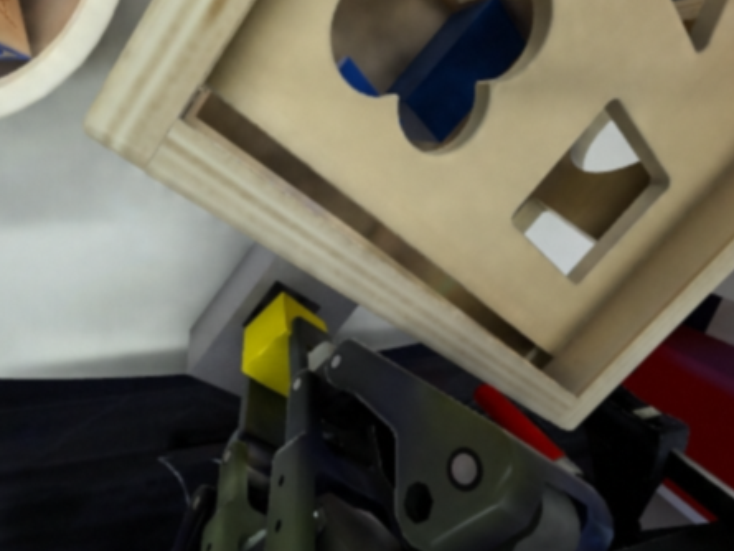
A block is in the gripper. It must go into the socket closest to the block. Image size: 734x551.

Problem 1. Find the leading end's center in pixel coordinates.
(285, 325)
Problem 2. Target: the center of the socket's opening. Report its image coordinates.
(282, 316)
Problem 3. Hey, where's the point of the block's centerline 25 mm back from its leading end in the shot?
(288, 359)
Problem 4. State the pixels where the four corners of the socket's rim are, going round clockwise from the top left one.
(276, 279), (321, 306), (287, 349), (241, 326)
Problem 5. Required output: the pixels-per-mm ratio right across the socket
1.9
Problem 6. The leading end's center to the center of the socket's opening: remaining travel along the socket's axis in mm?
6 mm
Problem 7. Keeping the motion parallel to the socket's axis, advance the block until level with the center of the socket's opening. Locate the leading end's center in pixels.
(282, 319)
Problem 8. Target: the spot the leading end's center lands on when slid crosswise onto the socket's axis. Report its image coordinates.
(284, 322)
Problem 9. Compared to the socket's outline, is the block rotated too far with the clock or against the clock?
with
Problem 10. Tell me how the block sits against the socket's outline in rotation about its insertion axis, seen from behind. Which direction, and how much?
Clockwise, 4 degrees
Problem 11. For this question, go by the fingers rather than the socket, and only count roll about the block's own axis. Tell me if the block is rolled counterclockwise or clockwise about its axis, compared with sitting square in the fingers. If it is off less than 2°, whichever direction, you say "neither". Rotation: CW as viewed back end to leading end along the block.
clockwise
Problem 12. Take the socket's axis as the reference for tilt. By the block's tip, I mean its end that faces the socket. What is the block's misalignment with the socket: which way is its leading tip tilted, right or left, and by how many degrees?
Right, 10 degrees
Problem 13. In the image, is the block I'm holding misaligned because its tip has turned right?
Yes
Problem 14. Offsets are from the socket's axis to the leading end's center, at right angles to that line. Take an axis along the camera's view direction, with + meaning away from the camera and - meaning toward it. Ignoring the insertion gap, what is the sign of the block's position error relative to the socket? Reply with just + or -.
+
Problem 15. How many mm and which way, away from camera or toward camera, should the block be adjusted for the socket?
2 mm toward the camera.
